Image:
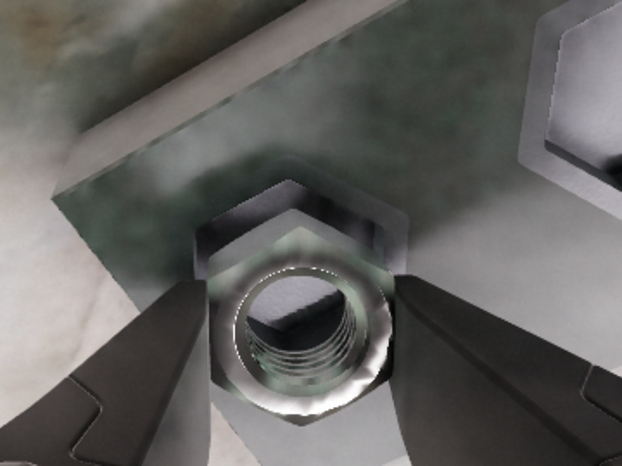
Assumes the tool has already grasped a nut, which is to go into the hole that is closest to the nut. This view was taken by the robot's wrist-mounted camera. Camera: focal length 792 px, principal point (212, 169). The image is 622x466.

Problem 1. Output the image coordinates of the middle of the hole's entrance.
(288, 276)
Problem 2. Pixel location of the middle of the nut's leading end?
(292, 299)
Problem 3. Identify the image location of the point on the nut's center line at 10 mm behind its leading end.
(300, 325)
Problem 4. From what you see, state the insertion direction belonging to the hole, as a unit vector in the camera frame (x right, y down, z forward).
[0.02, -0.43, 0.90]
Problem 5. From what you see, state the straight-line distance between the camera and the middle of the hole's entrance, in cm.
11.9 cm
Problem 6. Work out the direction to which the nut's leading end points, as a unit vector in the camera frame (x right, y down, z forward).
[0.00, -0.18, 0.98]
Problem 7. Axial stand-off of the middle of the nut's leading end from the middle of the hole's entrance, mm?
5.7 mm
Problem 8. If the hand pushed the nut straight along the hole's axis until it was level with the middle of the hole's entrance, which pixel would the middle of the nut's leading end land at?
(289, 276)
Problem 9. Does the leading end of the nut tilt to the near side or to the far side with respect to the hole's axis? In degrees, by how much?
15° to the far side
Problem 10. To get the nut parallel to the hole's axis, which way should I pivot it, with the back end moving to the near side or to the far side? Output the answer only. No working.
Far side
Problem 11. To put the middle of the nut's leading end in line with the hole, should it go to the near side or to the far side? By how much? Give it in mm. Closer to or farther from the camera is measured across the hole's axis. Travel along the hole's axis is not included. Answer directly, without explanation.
0.2 mm to the near side
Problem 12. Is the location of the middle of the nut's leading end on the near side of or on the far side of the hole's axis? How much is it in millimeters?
0.2 mm to the far side
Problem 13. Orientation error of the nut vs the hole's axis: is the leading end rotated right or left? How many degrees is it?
3° left
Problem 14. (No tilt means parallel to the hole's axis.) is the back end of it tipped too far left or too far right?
right
